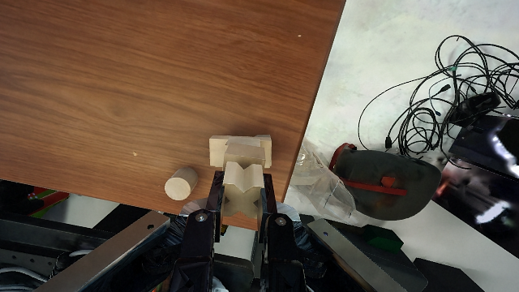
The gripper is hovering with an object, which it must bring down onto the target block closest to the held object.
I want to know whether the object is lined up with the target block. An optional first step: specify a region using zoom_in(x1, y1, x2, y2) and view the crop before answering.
zoom_in(180, 140, 280, 240)
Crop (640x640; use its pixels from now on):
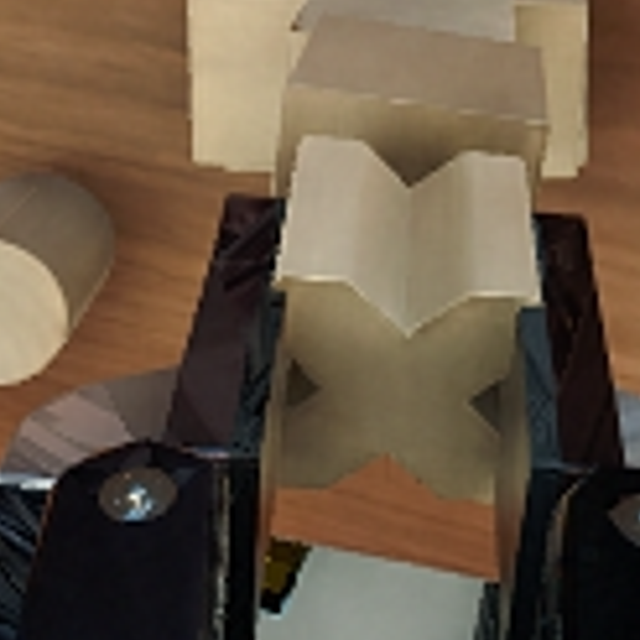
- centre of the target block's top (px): [399, 225]
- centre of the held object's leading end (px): [401, 241]
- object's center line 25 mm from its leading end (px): [395, 396]
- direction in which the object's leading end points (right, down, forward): [-0.05, -0.42, 0.91]
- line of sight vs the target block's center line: 25°
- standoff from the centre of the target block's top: 4.2 mm
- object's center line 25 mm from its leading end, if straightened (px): [380, 361]
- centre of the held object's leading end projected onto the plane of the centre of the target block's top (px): [404, 225]
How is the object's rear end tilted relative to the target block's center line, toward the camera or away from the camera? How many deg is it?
away, 8°
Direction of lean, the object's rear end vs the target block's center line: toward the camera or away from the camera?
away
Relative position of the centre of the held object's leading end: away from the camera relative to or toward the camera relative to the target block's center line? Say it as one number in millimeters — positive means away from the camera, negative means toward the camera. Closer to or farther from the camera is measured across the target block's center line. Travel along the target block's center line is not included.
-0.1
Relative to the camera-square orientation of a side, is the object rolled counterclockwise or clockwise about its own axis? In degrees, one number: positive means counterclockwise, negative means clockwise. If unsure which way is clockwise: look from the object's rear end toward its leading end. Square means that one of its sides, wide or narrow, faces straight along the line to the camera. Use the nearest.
-4
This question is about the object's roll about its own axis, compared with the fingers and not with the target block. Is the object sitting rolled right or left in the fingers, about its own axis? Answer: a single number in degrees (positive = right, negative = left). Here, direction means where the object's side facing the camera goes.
+2
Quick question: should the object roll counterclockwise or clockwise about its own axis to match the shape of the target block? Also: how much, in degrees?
clockwise, 1°
